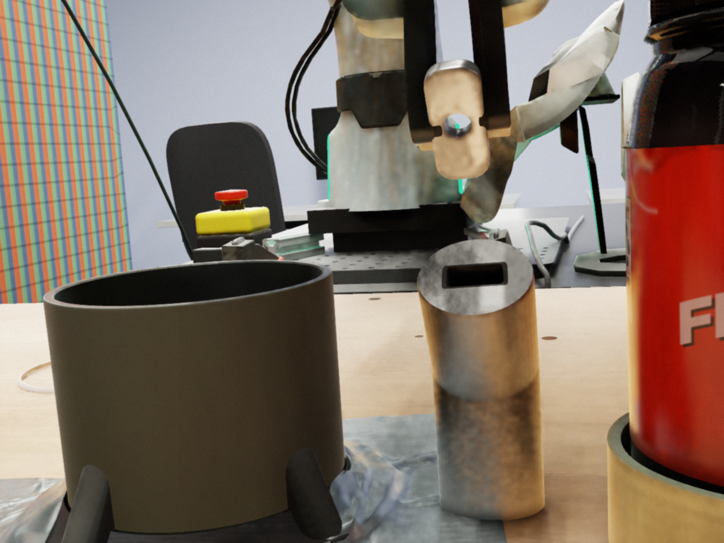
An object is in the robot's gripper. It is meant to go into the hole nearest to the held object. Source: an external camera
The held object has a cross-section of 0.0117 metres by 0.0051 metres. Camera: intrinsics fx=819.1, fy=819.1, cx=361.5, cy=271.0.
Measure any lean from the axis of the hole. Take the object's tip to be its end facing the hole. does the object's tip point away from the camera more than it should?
no
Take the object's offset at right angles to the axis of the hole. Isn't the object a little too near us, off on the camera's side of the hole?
Yes
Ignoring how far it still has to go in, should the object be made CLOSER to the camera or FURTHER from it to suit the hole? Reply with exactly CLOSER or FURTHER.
FURTHER
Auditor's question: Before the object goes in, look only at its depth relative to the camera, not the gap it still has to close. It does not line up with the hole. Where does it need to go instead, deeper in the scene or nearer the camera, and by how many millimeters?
Deeper in the scene, 4.4 mm
